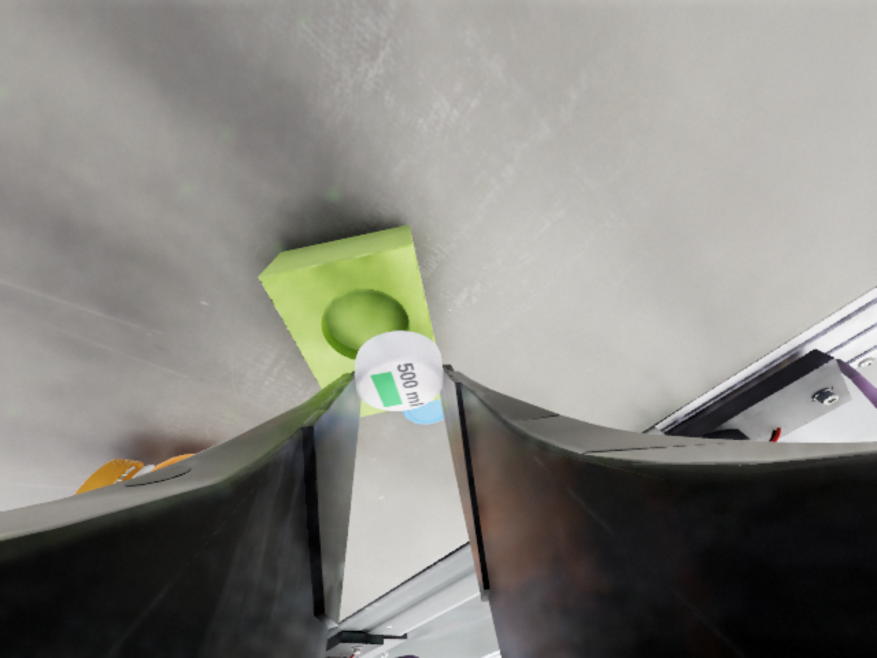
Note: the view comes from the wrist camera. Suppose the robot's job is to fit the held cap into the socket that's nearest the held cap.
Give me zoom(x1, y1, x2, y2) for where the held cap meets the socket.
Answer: zoom(260, 220, 490, 450)
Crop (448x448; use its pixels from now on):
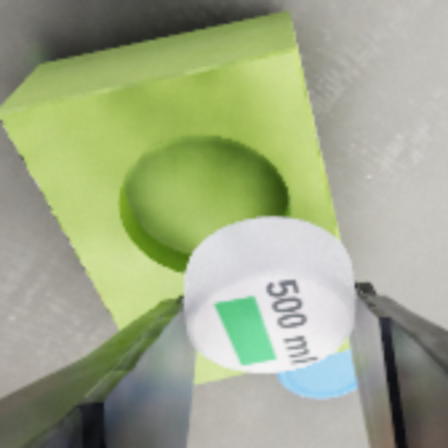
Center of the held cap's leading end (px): (270, 278)
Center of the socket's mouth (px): (207, 211)
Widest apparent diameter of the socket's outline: 173 px
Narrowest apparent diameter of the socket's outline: 140 px
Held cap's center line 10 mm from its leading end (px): (272, 318)
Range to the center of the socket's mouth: 12.5 cm
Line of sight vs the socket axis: 33°
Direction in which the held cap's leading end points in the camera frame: [-0.13, -0.66, 0.74]
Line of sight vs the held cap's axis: 48°
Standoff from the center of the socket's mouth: 16 mm
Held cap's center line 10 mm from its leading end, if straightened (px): (271, 312)
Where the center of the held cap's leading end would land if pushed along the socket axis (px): (268, 233)
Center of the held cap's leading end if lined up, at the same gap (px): (201, 256)
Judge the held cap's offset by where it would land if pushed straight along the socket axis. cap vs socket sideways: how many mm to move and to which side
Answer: 13 mm, left
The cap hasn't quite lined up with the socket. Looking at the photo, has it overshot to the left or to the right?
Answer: It has overshot to the right.
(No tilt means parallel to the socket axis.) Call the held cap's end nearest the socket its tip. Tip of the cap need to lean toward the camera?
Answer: No
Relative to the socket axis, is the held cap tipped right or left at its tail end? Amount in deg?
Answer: 1° right
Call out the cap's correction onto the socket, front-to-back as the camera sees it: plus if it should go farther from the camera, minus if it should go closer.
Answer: -5 mm
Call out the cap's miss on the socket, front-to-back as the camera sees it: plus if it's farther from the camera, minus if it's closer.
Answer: +5 mm
